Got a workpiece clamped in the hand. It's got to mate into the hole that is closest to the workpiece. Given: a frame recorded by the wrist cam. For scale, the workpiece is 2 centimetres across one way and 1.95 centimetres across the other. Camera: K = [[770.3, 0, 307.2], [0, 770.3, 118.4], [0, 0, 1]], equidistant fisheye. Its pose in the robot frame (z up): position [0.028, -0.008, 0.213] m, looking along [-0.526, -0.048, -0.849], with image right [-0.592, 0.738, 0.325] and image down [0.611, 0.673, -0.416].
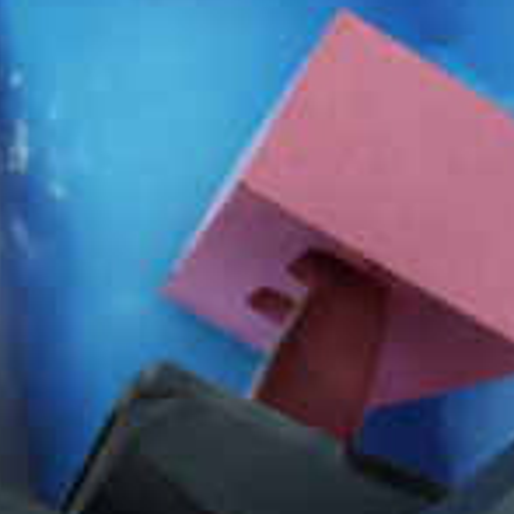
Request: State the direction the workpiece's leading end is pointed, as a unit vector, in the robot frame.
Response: [-0.96, -0.27, -0.01]
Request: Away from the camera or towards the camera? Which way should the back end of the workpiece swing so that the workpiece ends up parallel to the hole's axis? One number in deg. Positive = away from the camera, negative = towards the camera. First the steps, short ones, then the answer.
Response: If it were straight, the workpiece would be seen about 70° from end-on
It's seen about 70° from end-on
Its back end leans 70 - 70 = 0°
Answer: 0
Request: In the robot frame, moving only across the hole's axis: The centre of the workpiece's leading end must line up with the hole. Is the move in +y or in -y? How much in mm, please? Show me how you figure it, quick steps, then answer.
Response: Move right ≈ -1.8 mm, along [-0.22, 0.95, 0.24]
Move away from the camera ≈ -2.5 mm, along [-0.05, 0.24, -0.97]
y: -1.8 × 0.95 + -2.5 × 0.24 = -2.3 mm
Answer: 2.3 mm -y
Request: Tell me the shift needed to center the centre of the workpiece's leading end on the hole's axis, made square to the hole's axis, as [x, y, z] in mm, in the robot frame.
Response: [0.5, -2.3, 2.0]
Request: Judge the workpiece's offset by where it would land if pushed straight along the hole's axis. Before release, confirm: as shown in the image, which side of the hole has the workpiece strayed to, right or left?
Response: Right
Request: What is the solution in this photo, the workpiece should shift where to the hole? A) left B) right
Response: A
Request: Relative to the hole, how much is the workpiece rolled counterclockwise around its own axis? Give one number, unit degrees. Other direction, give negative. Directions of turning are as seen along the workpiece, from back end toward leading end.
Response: 4
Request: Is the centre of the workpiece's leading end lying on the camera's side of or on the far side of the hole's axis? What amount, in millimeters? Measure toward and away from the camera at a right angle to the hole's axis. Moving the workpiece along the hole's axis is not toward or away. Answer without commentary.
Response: 2.5 mm to the far side
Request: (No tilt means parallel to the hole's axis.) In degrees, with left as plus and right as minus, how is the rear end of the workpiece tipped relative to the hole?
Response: -3°
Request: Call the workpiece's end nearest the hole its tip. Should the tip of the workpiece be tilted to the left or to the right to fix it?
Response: The tip should be tilted to the right.
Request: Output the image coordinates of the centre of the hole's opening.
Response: (344, 285)
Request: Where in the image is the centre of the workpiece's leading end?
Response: (345, 306)
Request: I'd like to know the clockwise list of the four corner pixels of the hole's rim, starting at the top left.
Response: (280, 271), (315, 242), (415, 300), (369, 321)
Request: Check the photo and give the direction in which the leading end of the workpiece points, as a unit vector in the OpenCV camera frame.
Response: [0.37, -0.77, 0.53]
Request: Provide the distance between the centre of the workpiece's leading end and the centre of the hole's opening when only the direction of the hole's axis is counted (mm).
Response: 3.0
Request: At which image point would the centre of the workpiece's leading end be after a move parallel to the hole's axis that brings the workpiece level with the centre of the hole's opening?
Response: (351, 293)
